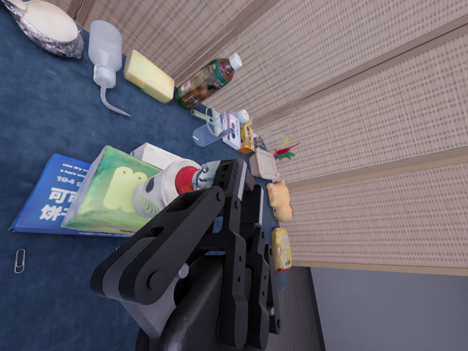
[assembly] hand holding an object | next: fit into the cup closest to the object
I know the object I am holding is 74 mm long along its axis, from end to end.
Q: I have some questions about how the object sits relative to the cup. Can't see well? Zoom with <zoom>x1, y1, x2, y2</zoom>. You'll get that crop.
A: <zoom>130, 110, 310, 290</zoom>
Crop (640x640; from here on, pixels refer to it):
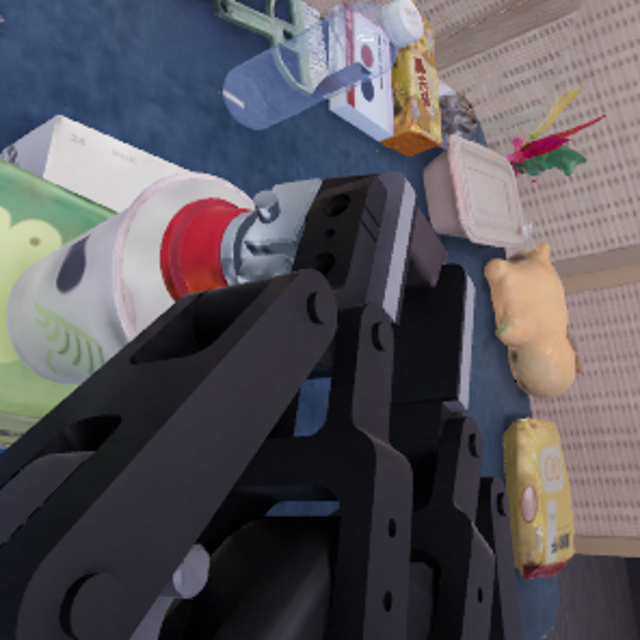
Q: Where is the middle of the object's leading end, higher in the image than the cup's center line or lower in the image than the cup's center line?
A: Higher
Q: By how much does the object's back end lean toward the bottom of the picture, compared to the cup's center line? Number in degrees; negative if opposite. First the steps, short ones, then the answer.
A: Leading end at [206, 259]
50 mm back along its center line: [335, 250]
If it were straight, that would be at [330, 220]
The difference has a component of 29.8 px toward the bottom of the picture
At about 3.81 px/mm, that's 29.8 / 3.81 = 7.8 mm
Its back end leans asin(7.8 / 50) = 9° that way, so its leading end points toward the top of the picture
Answer: +9
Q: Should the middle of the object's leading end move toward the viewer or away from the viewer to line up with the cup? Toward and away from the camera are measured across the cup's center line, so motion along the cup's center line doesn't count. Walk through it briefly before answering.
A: Leading end at [206, 259], cup at [215, 280]
Gap along the axis ≈ 10.0 mm
Pushed straight in, it lands at [186, 265]
Its miss has a component of 23.5 px toward the viewer
Scale that way ≈ 2.43 px/mm
Offset = 23.5 / 2.43 = 9.7 mm
Answer: Away
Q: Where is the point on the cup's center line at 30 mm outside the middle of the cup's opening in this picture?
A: [280, 262]
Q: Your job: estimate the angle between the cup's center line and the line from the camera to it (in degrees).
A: 42°
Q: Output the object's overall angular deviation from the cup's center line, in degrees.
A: 9°
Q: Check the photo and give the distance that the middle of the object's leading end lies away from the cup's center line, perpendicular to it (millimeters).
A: 12.1 mm
